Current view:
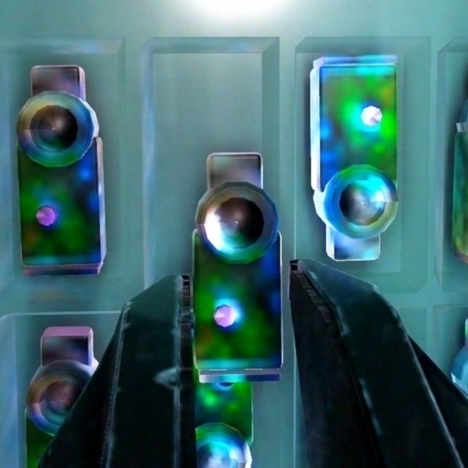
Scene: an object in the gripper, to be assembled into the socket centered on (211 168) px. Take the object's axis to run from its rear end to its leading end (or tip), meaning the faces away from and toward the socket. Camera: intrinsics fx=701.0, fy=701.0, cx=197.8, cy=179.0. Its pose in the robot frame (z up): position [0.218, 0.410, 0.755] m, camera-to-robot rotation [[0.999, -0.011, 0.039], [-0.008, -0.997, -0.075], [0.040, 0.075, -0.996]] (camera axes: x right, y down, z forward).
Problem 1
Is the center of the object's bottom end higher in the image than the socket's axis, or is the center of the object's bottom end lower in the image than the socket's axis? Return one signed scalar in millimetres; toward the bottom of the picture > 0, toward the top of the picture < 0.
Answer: +13.9
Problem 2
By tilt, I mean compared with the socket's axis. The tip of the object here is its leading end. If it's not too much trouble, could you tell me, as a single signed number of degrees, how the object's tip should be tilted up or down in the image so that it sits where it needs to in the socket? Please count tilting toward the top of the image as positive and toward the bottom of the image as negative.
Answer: +3°
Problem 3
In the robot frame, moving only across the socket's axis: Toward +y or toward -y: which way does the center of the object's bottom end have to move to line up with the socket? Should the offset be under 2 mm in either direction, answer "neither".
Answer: +y
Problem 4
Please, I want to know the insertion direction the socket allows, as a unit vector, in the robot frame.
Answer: [0.00, 0.00, -1.00]
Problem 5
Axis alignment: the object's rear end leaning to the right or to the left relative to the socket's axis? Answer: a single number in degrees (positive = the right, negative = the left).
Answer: -1
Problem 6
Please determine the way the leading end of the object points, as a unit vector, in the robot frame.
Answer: [0.02, -0.05, -1.00]
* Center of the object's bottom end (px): (234, 259)
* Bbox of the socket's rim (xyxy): [140, 36, 279, 298]
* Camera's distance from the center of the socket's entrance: 11.0 cm
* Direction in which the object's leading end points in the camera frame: [-0.02, -0.03, 1.00]
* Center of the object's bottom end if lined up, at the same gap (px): (212, 169)
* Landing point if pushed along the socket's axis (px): (232, 256)
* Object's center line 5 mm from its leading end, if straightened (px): (237, 266)
